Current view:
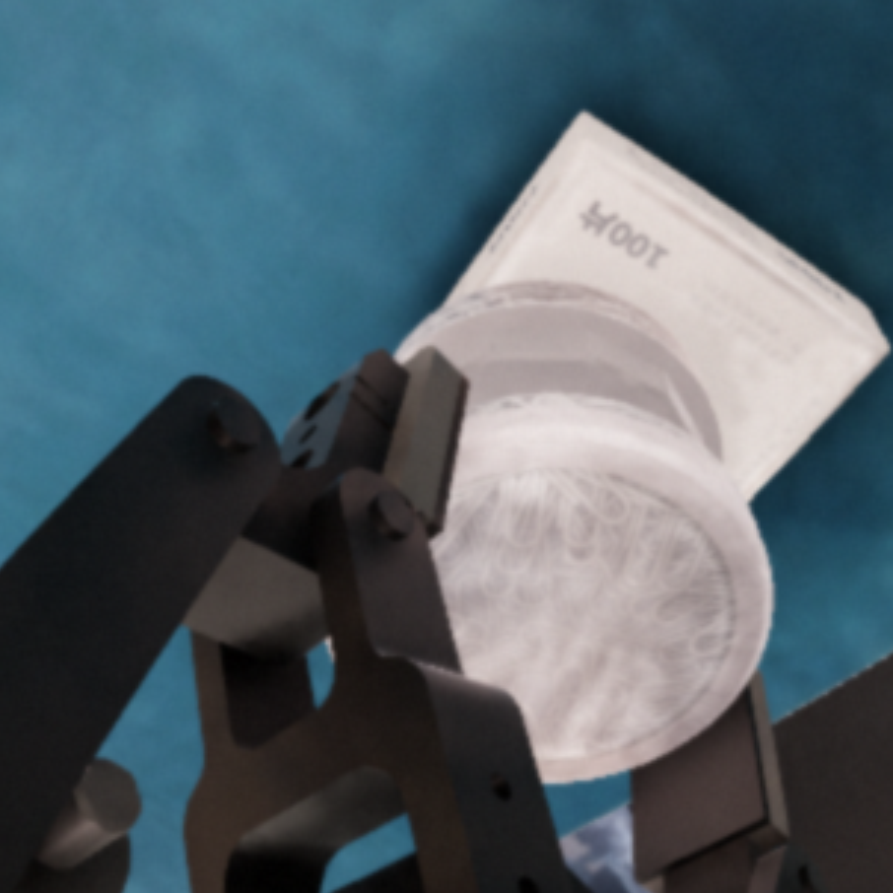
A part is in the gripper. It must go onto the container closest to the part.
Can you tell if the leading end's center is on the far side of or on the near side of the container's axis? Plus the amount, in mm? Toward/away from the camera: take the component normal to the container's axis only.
near side, 2.3 mm
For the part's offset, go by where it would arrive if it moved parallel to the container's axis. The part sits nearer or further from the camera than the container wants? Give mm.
Nearer, 2.3 mm.
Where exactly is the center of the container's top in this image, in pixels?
(539, 499)
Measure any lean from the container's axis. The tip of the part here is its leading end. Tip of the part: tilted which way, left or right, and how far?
3° to the left
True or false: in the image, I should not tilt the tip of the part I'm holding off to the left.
True
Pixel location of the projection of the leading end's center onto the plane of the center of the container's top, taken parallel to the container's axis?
(549, 487)
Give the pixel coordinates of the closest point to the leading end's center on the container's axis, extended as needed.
(536, 600)
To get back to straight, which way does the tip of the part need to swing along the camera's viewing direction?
Toward the camera
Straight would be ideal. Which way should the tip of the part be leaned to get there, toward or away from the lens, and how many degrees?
Toward the lens, 4°
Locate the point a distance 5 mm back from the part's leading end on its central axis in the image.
(548, 609)
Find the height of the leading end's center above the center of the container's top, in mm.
25.5 mm
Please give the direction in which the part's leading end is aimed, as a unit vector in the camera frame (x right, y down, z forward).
[0.01, -0.53, 0.84]
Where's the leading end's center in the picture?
(547, 588)
